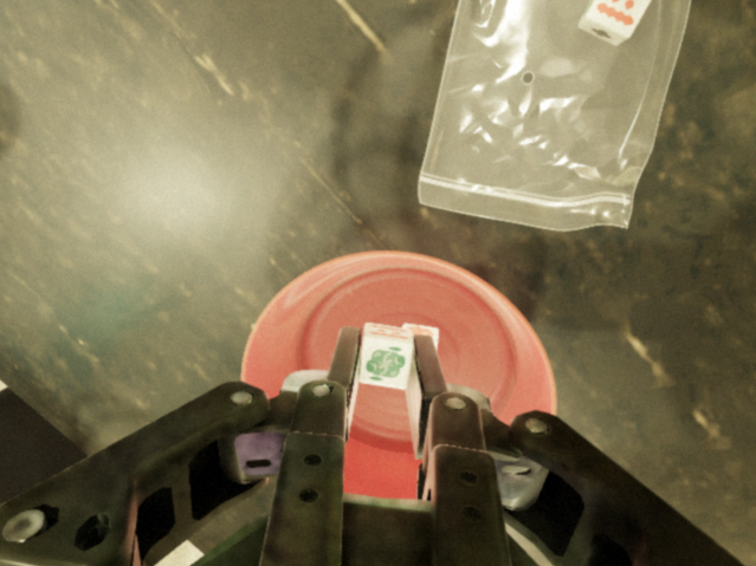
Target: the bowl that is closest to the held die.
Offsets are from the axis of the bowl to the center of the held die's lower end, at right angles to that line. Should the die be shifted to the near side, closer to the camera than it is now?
No

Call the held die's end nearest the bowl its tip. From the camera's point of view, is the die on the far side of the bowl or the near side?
The near side

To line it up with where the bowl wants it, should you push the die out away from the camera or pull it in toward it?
Push out

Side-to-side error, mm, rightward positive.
-8 mm

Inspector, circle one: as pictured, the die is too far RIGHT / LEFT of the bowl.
Left

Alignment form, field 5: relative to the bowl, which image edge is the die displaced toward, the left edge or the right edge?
Left edge

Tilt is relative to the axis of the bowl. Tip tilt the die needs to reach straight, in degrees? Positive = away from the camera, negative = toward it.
-8°

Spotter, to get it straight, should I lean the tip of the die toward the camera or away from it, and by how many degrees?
Toward the camera, 8°

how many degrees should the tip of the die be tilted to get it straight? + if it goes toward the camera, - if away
+8°

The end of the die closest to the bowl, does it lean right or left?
It leans left.

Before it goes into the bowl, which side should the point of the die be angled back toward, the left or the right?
It should be angled back toward the right.

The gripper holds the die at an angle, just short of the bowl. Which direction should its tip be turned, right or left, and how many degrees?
Right, 7 degrees
